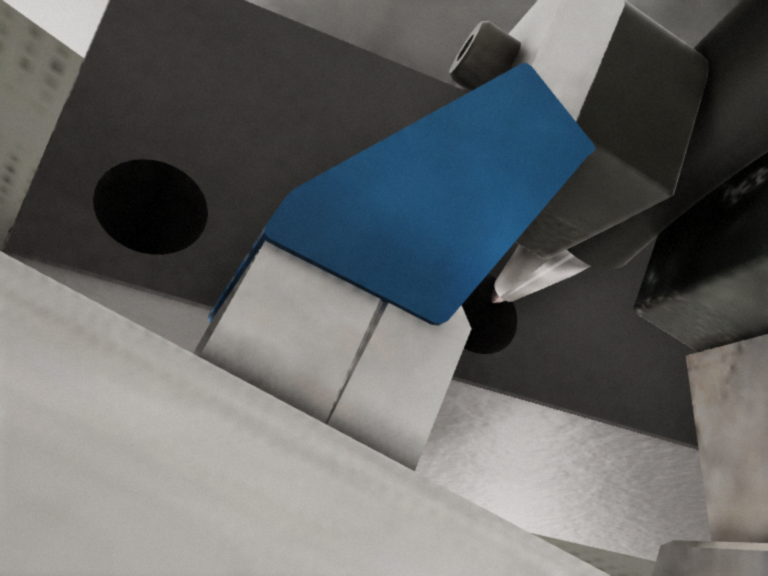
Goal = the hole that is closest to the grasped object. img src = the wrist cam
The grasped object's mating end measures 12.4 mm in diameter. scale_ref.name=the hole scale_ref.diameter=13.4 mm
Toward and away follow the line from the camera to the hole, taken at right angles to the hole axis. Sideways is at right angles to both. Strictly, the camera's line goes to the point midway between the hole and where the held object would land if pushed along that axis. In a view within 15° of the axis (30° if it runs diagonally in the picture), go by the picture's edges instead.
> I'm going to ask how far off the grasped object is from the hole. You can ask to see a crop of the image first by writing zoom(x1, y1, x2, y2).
zoom(320, 180, 550, 410)
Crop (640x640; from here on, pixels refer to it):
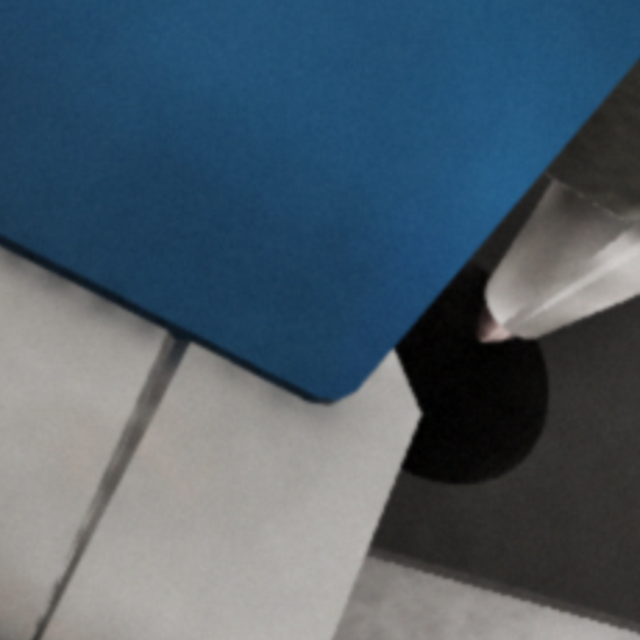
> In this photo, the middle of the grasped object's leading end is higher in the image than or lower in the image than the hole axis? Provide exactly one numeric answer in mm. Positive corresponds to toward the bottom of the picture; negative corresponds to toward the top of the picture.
0.7
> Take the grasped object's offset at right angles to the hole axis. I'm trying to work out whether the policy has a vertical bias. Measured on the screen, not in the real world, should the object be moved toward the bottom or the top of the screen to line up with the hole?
Top
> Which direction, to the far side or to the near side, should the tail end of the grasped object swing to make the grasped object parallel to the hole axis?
Near side
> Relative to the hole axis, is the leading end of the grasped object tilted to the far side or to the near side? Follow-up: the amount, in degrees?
3° to the near side
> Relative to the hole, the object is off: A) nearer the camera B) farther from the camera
A
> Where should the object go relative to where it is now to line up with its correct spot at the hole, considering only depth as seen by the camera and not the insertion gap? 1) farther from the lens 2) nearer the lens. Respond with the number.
1
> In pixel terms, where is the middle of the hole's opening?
x=431, y=358
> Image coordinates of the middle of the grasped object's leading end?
x=481, y=335
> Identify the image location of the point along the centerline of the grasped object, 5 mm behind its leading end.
x=543, y=283
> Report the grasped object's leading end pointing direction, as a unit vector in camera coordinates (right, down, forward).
[-0.44, 0.47, 0.77]
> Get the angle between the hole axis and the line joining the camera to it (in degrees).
40
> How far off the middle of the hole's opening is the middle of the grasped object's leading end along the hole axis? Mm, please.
7.2 mm
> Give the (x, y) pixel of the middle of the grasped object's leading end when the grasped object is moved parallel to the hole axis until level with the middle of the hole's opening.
x=405, y=398
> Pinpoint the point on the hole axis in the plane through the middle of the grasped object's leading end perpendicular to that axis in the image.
x=507, y=293
